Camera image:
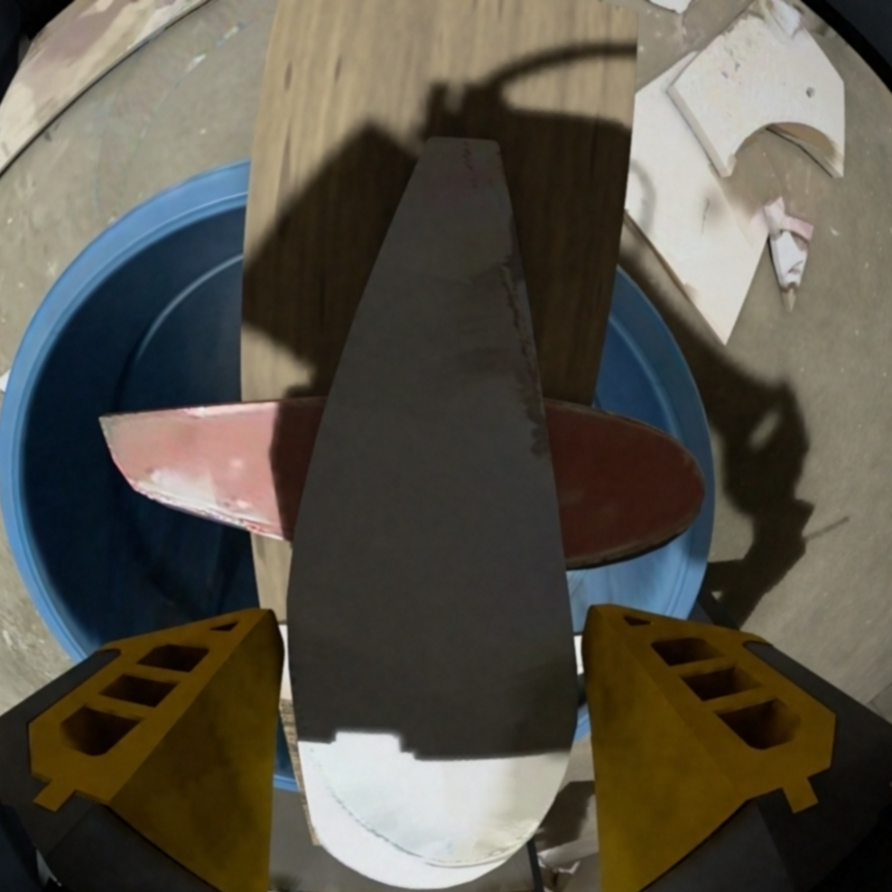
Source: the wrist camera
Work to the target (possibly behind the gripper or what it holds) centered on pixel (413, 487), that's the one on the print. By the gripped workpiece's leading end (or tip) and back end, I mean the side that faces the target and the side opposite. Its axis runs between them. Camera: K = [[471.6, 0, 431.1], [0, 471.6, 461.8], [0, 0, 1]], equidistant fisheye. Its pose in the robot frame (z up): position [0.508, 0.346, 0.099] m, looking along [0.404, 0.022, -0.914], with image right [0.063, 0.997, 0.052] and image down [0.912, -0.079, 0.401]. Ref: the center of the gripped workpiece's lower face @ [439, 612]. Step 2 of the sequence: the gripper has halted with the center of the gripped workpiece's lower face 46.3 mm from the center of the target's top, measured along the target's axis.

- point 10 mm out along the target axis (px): [414, 504]
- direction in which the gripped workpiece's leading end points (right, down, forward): [0.01, -0.10, 0.99]
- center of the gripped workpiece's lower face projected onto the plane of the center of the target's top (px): [429, 504]
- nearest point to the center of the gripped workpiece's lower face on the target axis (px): [418, 592]

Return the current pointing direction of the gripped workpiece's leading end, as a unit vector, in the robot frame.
[0.31, 0.04, -0.95]

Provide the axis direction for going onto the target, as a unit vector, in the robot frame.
[0.00, 0.00, -1.00]

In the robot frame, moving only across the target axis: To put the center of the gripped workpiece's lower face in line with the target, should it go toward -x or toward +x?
-x

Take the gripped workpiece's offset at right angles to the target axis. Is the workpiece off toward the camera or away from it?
away

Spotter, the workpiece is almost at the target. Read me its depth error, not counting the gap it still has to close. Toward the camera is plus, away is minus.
-5.9 mm

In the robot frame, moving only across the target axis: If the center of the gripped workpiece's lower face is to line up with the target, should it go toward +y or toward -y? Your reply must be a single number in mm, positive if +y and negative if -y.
-4.0

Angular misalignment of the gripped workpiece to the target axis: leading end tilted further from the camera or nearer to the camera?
further
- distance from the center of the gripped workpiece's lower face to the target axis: 7.2 mm
